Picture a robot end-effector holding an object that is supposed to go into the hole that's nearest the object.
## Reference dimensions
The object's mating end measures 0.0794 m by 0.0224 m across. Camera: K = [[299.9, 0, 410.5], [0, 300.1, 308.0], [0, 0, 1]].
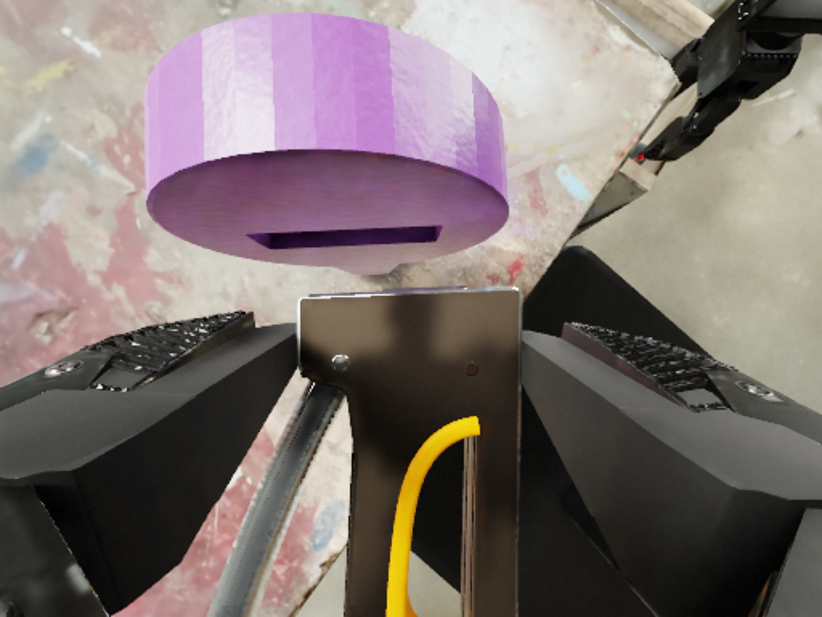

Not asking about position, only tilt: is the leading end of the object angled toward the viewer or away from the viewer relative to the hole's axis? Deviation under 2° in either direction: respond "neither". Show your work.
If it were straight, the object would be seen about 84° from end-on
It's seen about 83° from end-on
Its rear end leans 84 - 83 = 1° toward the viewer, so its leading end points away from the viewer
So: neither

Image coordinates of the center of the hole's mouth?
(349, 238)

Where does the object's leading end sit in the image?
(409, 289)

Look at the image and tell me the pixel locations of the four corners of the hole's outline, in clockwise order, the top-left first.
(242, 234), (443, 225), (436, 241), (270, 249)

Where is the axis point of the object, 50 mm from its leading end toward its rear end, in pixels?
(414, 423)

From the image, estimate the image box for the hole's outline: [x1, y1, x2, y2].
[242, 225, 443, 249]

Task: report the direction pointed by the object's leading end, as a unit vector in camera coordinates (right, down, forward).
[-0.04, -1.00, 0.07]

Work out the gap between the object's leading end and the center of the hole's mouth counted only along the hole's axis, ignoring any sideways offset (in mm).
27.3 mm

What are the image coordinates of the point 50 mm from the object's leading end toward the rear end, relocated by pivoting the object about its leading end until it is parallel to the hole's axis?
(416, 422)

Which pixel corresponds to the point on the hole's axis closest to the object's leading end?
(352, 297)

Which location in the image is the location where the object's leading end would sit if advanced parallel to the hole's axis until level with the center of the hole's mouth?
(405, 219)
